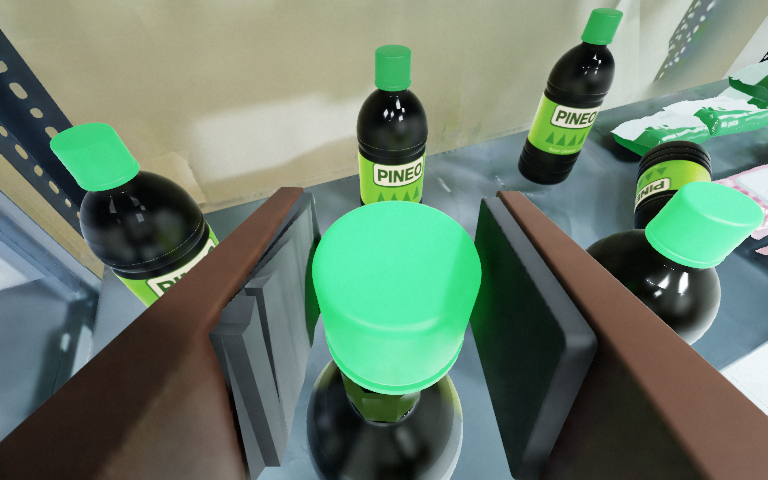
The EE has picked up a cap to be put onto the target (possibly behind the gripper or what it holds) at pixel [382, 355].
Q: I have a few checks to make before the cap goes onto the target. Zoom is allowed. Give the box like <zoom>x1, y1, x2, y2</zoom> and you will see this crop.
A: <zoom>270, 190, 550, 470</zoom>
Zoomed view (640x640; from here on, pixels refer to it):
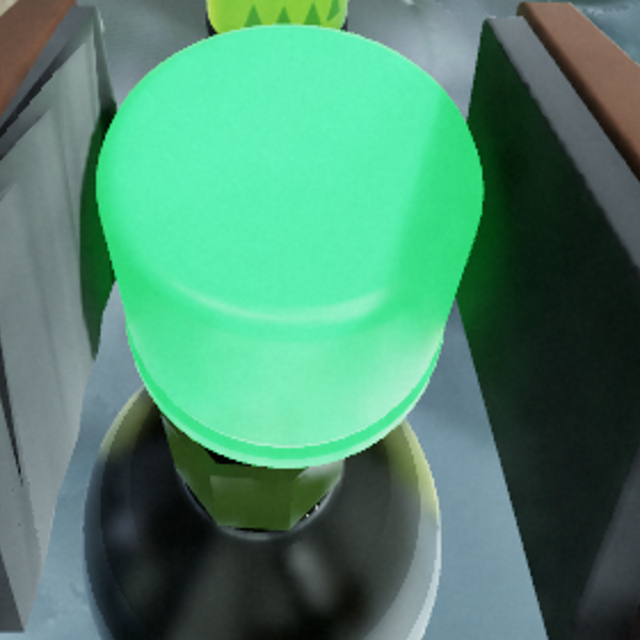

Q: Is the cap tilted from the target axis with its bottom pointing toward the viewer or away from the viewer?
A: Away
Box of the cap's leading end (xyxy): [129, 180, 440, 469]

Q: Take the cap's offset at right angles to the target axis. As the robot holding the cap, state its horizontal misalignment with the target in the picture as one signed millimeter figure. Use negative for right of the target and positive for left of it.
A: -2.8 mm

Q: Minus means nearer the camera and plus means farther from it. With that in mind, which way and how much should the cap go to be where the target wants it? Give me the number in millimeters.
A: +3.2 mm
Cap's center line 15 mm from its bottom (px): [286, 222]

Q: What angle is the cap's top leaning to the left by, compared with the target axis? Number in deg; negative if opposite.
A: 0
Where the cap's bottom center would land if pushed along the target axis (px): [280, 404]
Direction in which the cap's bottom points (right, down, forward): [0.01, 0.65, 0.76]
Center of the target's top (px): [258, 379]
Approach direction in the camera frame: [0.01, 0.68, 0.74]
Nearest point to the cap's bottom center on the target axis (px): [256, 276]
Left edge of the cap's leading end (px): [130, 304]
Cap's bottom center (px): [283, 305]
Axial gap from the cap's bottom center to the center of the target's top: 24.7 mm
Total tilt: 2 deg
